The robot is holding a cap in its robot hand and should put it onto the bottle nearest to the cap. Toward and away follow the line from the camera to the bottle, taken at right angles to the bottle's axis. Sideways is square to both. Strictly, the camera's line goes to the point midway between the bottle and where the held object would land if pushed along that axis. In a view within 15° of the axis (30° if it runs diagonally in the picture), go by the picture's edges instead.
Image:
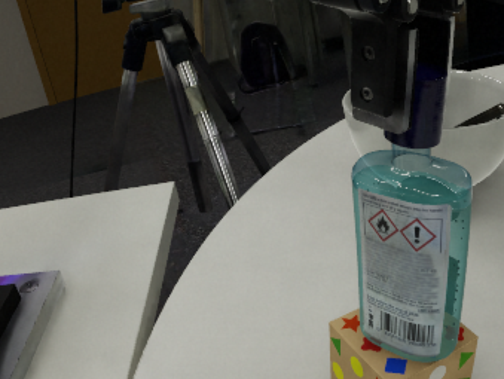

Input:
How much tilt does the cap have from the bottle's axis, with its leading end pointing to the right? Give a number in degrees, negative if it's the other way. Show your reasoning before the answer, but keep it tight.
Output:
Leading end at x=412, y=136
20 mm back along its center line: x=416, y=86
If it were straight, that would be at x=409, y=85
The difference has a component of 6.2 px to the right
At about 2.69 px/mm, that's 6.2 / 2.69 = 2.3 mm
Its tail end leans asin(2.3 / 20) = 7° that way, so its leading end points to the left
Answer: -7
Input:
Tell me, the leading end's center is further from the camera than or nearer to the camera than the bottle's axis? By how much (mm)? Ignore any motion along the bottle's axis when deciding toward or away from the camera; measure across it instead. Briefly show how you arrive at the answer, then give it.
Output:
Leading end at x=412, y=136, bottle at x=412, y=161
Gap along the axis ≈ 9.4 mm
Pushed straight on, it lands at x=413, y=159
Its miss has a component of 2.2 px further from the camera
Scale that way ≈ 1.13 px/mm
Offset = 2.2 / 1.13 = 1.9 mm
Answer: 1.9 mm further
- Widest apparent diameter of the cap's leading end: 58 px
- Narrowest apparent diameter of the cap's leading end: 24 px
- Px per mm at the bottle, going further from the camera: 1.1
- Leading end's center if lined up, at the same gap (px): x=411, y=138
